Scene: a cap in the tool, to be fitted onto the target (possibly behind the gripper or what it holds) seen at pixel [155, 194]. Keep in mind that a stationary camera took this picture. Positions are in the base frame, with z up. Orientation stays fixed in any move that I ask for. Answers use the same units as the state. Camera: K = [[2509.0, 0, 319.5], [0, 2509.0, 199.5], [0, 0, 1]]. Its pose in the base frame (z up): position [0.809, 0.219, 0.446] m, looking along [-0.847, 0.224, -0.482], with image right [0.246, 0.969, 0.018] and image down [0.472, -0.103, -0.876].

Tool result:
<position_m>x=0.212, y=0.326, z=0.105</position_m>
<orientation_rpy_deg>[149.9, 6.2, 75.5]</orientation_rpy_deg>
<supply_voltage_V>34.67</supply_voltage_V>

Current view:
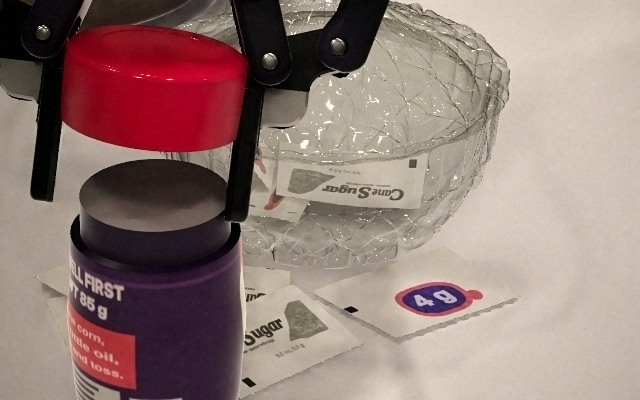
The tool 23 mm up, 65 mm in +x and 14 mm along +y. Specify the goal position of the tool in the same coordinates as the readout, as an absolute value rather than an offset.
x=0.277, y=0.340, z=0.128
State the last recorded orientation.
[149.9, 6.2, 75.5]
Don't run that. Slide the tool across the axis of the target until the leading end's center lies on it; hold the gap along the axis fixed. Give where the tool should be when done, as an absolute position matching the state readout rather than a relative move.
x=0.218, y=0.326, z=0.105
